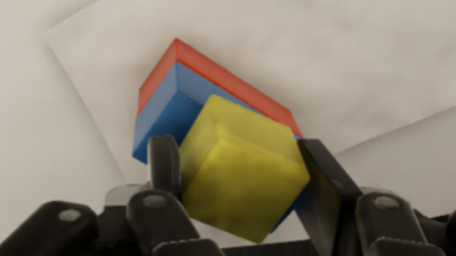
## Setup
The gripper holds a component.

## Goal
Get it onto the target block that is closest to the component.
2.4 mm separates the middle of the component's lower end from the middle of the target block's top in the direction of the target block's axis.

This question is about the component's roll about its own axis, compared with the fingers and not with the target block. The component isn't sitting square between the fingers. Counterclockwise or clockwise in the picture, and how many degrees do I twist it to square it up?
Counterclockwise, 23.8°

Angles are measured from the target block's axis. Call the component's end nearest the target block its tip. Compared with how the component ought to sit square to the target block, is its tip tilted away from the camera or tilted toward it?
Toward it

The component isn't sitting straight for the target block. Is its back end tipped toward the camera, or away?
Away

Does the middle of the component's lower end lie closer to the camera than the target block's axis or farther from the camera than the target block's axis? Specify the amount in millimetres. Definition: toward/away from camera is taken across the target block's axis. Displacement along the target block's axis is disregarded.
closer, 10 mm

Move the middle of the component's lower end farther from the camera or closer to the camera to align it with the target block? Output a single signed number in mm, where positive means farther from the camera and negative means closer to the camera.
10

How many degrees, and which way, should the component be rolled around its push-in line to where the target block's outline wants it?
6.9° clockwise.

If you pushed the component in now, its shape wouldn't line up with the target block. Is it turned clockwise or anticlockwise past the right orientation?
It's turned anticlockwise past it.
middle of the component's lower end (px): (230, 143)
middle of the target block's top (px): (227, 168)
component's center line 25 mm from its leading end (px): (240, 190)
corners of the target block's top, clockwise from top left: (177, 90), (324, 178), (271, 236), (129, 157)
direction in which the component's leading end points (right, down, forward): [0.01, -0.50, 0.86]
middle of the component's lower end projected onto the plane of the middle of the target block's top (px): (229, 139)
